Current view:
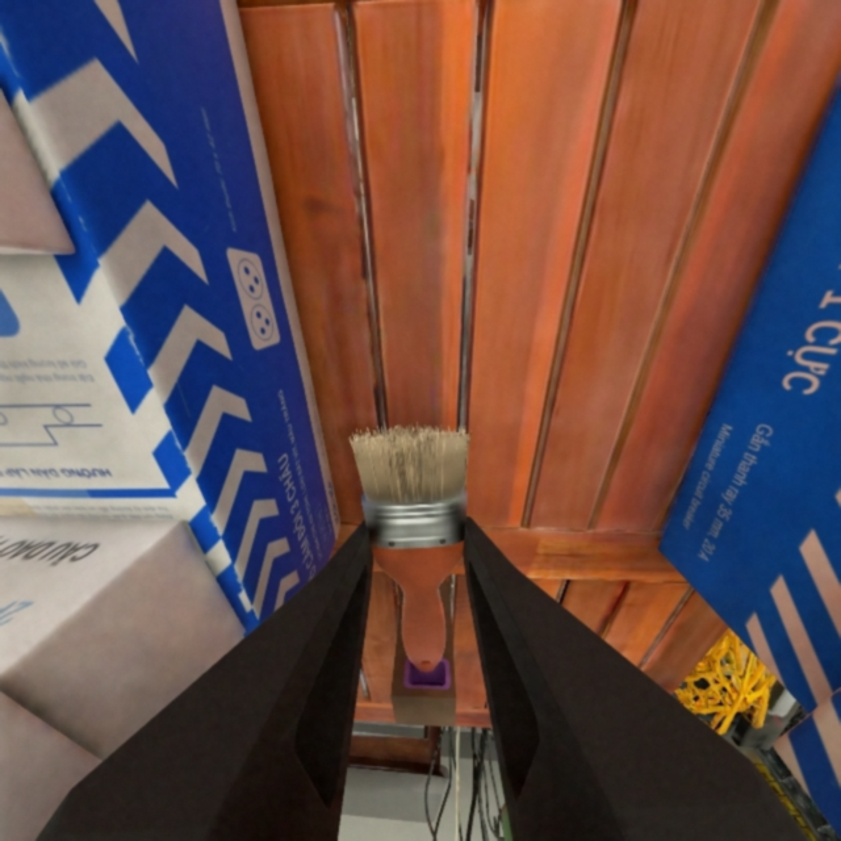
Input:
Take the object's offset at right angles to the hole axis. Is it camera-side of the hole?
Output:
No.
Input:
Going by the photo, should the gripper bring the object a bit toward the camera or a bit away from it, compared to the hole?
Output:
A bit toward the camera, 3.1 mm.
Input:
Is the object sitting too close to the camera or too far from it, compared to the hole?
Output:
Too far
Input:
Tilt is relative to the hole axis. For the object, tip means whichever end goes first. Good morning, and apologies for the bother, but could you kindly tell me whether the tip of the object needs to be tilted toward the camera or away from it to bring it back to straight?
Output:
Toward
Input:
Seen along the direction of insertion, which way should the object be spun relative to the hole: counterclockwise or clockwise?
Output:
It should be spun clockwise.
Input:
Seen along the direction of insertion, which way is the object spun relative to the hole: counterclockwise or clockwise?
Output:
It's spun counterclockwise.
